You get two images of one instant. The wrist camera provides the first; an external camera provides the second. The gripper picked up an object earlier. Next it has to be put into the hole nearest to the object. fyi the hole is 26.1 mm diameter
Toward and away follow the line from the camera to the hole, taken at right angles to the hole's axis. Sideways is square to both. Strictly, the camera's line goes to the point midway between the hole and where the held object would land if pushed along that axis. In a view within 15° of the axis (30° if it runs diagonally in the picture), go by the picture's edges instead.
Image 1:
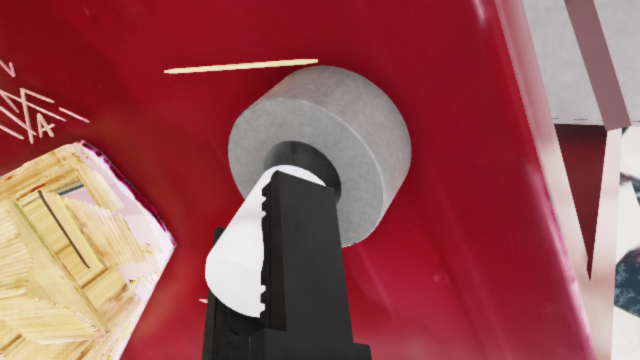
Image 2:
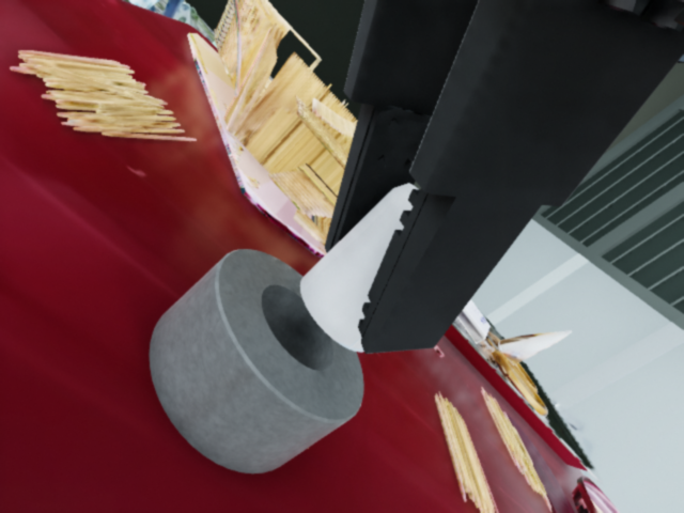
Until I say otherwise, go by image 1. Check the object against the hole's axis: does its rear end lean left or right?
Right
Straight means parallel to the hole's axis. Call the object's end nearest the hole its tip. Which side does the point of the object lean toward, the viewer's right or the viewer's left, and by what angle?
The viewer's left, 6.4°
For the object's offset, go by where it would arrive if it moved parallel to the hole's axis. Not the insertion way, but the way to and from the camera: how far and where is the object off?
6 mm too close to the camera
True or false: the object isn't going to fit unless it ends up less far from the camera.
False
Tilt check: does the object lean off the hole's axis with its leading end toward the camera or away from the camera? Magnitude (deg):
Toward, 0.6 deg
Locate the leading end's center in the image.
(296, 199)
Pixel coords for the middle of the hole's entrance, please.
(301, 179)
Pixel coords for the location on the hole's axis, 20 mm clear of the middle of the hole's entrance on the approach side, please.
(267, 219)
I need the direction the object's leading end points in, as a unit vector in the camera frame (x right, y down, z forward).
[0.35, -0.60, 0.72]
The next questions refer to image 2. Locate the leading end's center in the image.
(337, 310)
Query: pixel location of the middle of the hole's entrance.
(299, 325)
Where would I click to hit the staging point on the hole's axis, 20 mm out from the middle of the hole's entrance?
(357, 279)
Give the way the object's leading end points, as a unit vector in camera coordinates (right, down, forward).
[-0.66, 0.66, 0.34]
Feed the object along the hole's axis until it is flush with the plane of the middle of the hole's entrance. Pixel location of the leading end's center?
(298, 341)
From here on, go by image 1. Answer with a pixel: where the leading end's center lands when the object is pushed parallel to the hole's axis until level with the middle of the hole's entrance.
(316, 174)
